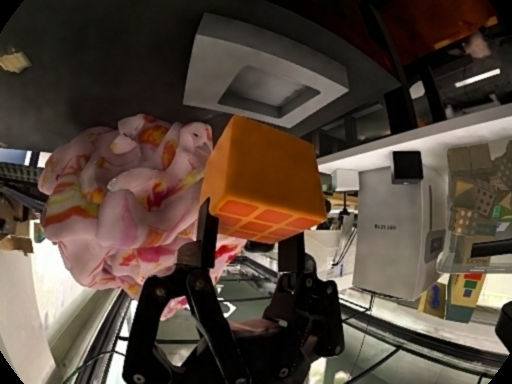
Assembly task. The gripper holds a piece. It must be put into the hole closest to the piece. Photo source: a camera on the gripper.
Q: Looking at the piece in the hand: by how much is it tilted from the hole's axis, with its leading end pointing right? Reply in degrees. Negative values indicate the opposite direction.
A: 0
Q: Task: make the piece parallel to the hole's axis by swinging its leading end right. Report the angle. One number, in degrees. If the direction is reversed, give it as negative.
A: 0
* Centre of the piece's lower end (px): (256, 151)
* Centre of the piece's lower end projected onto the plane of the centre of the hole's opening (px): (260, 99)
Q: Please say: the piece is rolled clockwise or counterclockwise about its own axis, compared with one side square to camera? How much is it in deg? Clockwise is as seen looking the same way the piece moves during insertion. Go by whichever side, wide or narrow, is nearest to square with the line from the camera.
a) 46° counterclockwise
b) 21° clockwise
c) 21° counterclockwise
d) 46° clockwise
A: b
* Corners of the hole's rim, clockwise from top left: (238, 61), (321, 91), (283, 120), (217, 104)
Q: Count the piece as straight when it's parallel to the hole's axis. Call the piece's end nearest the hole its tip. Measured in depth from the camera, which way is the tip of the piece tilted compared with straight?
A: Away from the camera
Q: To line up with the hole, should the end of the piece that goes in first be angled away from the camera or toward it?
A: toward
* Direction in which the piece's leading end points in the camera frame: [0.06, -0.86, 0.50]
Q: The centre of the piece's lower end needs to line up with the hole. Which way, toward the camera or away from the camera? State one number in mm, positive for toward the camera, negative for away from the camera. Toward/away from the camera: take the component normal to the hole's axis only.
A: 5.5
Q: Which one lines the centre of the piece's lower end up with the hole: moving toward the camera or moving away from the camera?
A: Toward
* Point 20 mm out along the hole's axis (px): (264, 119)
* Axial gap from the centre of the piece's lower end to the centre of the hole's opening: 43.2 mm
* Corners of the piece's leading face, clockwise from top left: (229, 110), (312, 142), (275, 181), (207, 161)
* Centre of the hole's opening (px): (265, 96)
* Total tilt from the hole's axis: 23°
